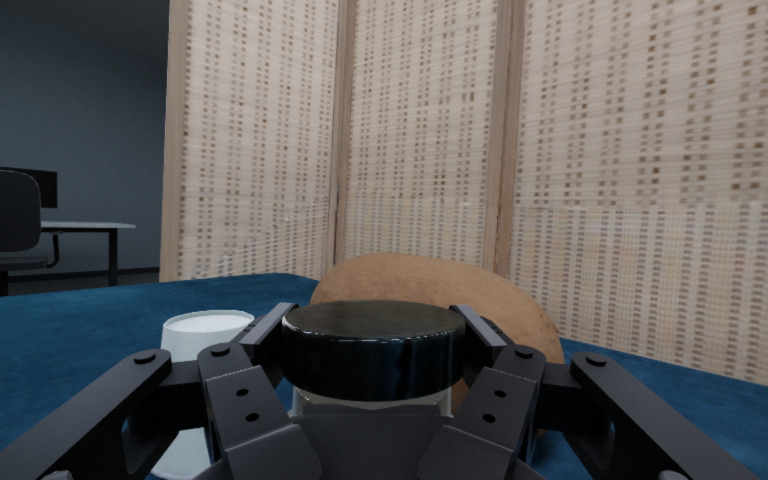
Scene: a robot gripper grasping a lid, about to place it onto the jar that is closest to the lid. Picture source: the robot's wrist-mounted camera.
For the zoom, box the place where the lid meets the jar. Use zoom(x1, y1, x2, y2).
zoom(230, 170, 540, 480)
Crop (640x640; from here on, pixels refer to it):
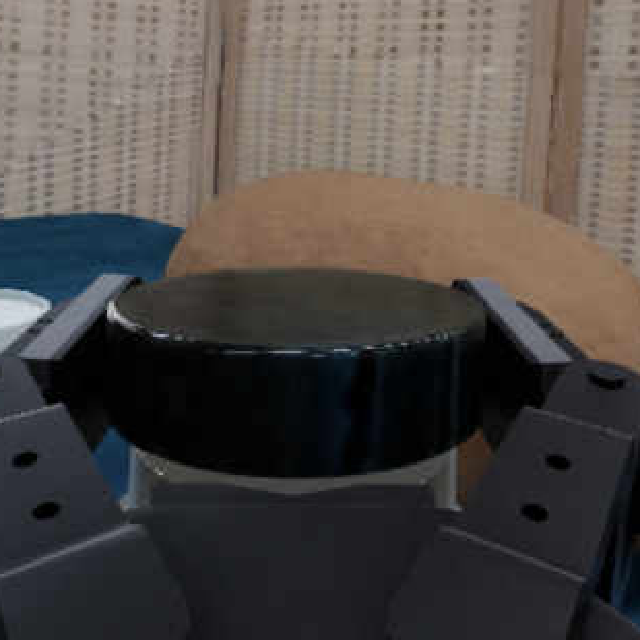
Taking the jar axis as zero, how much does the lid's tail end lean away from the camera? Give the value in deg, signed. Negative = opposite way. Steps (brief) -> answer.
If it were straight, the lid would be seen about 68° from end-on
It's seen about 71° from end-on
Its tail end leans 71 - 68 = 3° away from the camera, so its bottom points towards the camera
So: 3
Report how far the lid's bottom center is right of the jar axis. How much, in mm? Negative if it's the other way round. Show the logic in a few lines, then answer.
Bottom at (296, 396), jar at (295, 421)
Gap along the axis ≈ 6.0 mm
Pushed straight on, it lands at (294, 429)
Its miss has a component of 0.5 px left
Scale that way ≈ 5.59 px/mm
Offset = 0.5 / 5.59 = 0.1 mm
So: -0.1
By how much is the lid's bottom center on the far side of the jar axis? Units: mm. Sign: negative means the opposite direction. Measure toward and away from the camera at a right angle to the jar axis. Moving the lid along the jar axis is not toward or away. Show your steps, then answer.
Bottom at (296, 396), jar at (295, 421)
Gap along the axis ≈ 6.0 mm
Pushed straight on, it lands at (294, 429)
Its miss has a component of 8.0 px towards the camera
Scale that way ≈ 2.4 px/mm
Offset = 8.0 / 2.4 = 3.3 mm
So: -3.3
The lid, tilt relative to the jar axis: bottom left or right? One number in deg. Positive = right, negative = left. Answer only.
1
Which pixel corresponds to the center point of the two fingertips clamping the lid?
(297, 318)
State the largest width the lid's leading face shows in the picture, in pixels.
378 px
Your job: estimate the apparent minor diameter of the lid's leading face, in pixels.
134 px
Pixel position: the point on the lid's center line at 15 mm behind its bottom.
(297, 311)
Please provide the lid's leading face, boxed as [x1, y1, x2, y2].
[105, 345, 483, 479]
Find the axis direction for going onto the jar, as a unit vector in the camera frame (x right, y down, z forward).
[-0.04, 1.00, 0.05]
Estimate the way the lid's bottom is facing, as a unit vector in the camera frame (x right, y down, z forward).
[-0.02, 1.00, 0.01]
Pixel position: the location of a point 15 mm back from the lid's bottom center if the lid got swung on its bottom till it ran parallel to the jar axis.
(299, 312)
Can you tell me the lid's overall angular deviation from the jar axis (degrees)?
3 degrees
